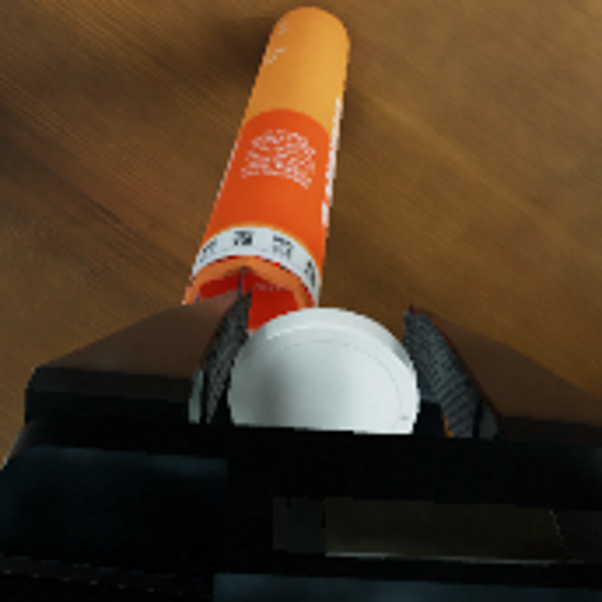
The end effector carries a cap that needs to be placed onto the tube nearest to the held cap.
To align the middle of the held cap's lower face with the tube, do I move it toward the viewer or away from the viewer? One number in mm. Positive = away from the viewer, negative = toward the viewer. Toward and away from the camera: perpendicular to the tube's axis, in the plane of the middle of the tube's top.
+4
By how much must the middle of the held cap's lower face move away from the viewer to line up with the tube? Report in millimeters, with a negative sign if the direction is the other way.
+4
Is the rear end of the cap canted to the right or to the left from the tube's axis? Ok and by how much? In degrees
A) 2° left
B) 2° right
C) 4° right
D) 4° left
C
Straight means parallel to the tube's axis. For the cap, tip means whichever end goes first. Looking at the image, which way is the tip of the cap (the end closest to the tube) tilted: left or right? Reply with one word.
left
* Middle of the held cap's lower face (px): [323, 383]
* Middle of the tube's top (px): [246, 323]
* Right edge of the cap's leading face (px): [414, 396]
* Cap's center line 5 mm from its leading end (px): [323, 404]
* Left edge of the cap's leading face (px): [231, 370]
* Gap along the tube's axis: 15 mm
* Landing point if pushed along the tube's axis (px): [329, 324]
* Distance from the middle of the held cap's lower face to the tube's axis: 17 mm
